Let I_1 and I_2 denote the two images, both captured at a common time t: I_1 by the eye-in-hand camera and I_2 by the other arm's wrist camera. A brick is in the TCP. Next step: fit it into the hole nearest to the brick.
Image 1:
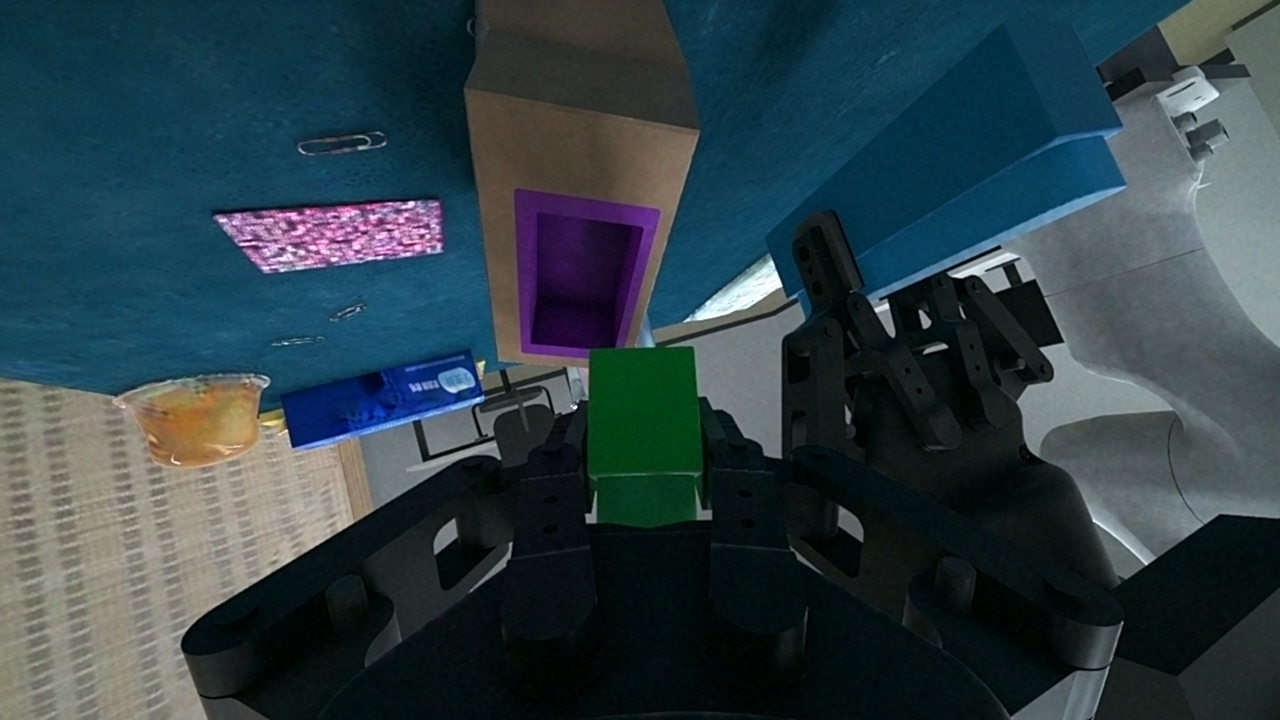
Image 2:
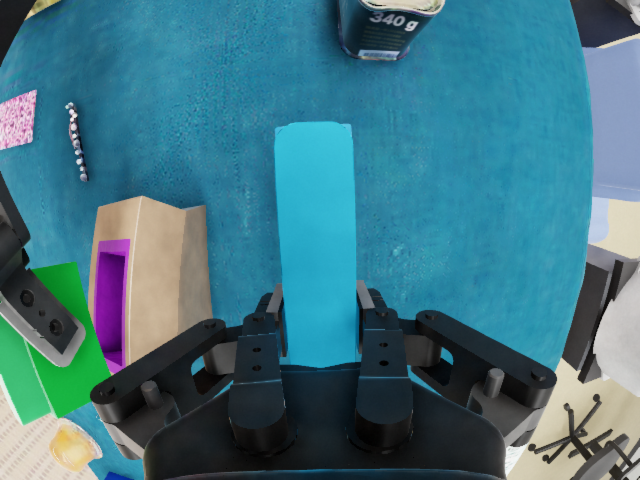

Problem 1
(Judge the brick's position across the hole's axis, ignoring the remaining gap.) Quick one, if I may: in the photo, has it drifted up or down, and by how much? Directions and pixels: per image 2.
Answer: Down, 12 mm
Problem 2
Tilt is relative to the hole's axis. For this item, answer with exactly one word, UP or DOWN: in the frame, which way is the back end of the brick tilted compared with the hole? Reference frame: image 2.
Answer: DOWN
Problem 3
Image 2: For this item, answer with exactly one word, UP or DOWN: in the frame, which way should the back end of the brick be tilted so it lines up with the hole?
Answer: UP
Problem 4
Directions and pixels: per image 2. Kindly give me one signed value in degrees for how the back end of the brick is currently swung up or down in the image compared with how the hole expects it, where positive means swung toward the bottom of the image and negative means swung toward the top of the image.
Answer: +16.0°
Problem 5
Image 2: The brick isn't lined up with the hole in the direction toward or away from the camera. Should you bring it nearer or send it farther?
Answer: Farther
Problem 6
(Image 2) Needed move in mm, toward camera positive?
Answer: -23 mm
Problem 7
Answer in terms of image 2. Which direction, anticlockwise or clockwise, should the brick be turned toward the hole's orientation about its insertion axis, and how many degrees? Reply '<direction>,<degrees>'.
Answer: clockwise,11.8
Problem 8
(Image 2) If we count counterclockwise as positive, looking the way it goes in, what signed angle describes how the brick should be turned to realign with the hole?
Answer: -11.8°
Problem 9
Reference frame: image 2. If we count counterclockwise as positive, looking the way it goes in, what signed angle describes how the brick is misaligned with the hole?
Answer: 11.8°
